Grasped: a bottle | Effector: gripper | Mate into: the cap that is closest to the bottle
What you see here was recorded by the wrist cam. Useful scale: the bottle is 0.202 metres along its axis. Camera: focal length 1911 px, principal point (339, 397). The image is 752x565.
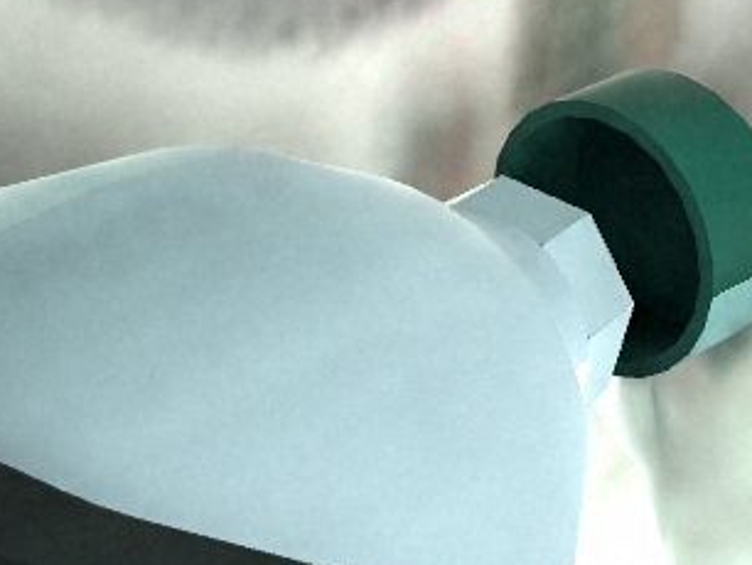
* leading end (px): (517, 297)
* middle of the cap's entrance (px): (596, 241)
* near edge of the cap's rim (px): (682, 199)
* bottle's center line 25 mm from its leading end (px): (406, 376)
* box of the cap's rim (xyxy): [502, 116, 700, 362]
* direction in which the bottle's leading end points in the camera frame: [0.53, -0.37, 0.76]
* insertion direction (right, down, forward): [0.74, -0.37, 0.56]
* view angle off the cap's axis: 47°
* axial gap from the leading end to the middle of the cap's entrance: 11.9 mm
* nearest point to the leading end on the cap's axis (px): (526, 275)
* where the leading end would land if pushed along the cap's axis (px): (588, 263)
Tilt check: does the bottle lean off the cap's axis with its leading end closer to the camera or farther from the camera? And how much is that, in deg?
16° farther
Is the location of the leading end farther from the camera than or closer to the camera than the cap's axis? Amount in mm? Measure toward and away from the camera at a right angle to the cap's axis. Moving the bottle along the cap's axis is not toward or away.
2.9 mm farther
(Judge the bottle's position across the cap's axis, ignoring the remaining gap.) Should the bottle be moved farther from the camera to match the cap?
No
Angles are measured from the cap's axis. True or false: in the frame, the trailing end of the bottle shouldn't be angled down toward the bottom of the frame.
True
